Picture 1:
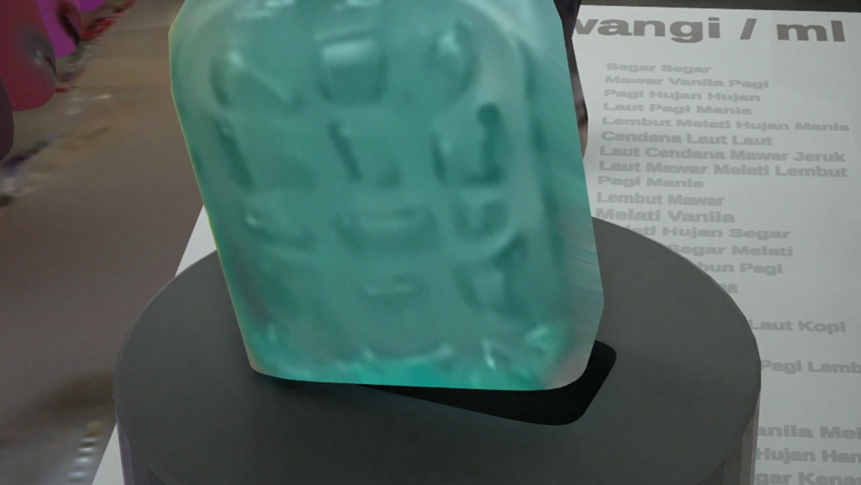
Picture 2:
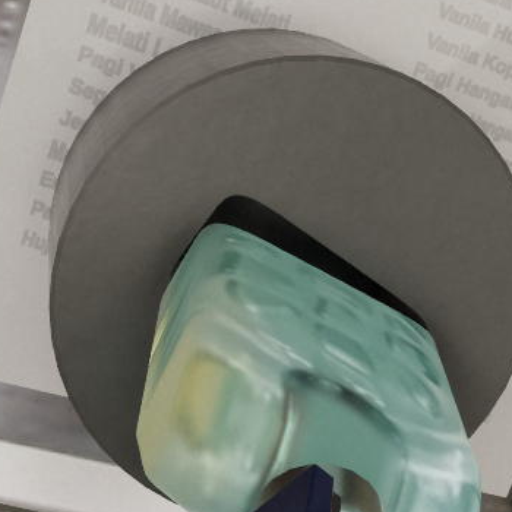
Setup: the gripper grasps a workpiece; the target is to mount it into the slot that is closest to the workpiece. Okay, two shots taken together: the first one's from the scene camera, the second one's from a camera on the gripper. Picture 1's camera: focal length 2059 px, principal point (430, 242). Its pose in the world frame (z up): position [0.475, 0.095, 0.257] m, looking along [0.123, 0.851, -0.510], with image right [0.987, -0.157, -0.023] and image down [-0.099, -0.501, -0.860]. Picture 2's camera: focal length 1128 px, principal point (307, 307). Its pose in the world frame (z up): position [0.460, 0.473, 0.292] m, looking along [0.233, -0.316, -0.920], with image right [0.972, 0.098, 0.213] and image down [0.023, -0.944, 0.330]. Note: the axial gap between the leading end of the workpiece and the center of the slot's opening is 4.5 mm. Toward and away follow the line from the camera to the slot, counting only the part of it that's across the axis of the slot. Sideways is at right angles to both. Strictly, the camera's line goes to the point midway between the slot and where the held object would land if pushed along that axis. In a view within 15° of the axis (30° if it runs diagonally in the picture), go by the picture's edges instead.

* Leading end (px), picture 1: (427, 338)
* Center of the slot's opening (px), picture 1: (436, 352)
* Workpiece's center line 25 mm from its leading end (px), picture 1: (402, 223)
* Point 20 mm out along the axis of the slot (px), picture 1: (433, 254)
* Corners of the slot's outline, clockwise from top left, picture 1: (316, 279), (626, 344), (571, 434), (245, 359)
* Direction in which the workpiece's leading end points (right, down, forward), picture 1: [0.17, 0.79, 0.59]
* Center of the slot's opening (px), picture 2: (303, 307)
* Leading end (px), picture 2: (299, 323)
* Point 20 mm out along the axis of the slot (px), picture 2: (323, 338)
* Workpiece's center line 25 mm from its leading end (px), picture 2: (303, 373)
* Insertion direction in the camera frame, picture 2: [-0.21, -0.33, 0.92]
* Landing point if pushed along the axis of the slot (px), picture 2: (295, 316)
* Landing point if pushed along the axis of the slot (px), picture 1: (428, 360)

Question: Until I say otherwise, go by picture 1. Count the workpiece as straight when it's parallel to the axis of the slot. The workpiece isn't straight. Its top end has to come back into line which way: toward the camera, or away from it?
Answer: away

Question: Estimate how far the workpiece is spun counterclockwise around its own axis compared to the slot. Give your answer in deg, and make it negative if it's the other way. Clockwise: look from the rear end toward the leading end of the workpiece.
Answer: 8

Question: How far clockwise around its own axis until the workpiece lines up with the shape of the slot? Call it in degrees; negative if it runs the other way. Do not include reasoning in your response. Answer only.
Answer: 8

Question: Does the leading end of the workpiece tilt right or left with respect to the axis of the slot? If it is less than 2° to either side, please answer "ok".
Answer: Right

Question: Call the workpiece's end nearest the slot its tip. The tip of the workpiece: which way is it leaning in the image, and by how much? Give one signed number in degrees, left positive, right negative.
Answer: -8°

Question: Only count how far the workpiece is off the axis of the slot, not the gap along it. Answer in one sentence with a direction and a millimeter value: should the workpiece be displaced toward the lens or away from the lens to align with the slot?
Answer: It should be displaced 2.4 mm away from the lens.

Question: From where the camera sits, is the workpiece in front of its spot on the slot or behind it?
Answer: in front
